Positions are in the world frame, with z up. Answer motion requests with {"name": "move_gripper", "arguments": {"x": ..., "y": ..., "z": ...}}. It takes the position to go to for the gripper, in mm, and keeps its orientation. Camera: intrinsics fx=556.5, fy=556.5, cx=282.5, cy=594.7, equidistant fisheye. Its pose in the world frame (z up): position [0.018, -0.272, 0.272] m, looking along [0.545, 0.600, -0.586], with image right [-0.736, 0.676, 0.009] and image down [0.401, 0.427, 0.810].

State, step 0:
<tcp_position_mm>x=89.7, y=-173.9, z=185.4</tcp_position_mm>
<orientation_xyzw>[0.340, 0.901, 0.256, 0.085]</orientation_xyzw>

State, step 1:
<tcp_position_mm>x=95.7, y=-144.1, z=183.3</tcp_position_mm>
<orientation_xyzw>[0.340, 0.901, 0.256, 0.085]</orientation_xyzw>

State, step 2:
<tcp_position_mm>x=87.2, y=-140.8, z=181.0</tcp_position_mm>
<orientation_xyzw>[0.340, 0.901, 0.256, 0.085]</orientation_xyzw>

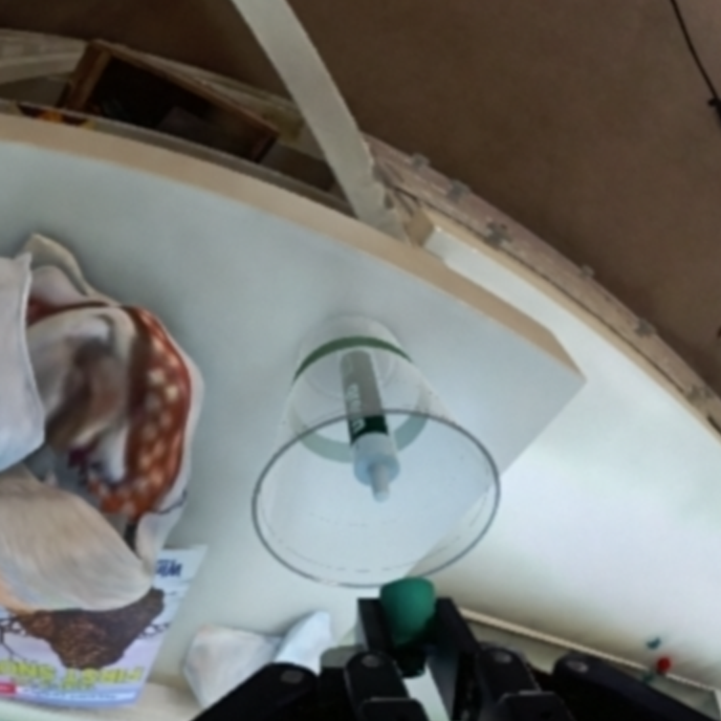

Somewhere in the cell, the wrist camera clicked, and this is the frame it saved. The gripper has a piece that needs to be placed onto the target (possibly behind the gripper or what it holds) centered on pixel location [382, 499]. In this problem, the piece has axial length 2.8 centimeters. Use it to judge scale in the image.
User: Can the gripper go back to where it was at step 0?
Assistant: {"name": "move_gripper", "arguments": {"x": 89.7, "y": -173.9, "z": 185.4}}
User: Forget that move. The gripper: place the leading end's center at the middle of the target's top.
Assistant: {"name": "move_gripper", "arguments": {"x": 90.9, "y": -139.5, "z": 139.1}}
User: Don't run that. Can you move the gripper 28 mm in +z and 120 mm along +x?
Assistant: {"name": "move_gripper", "arguments": {"x": 207.2, "y": -140.8, "z": 209.0}}
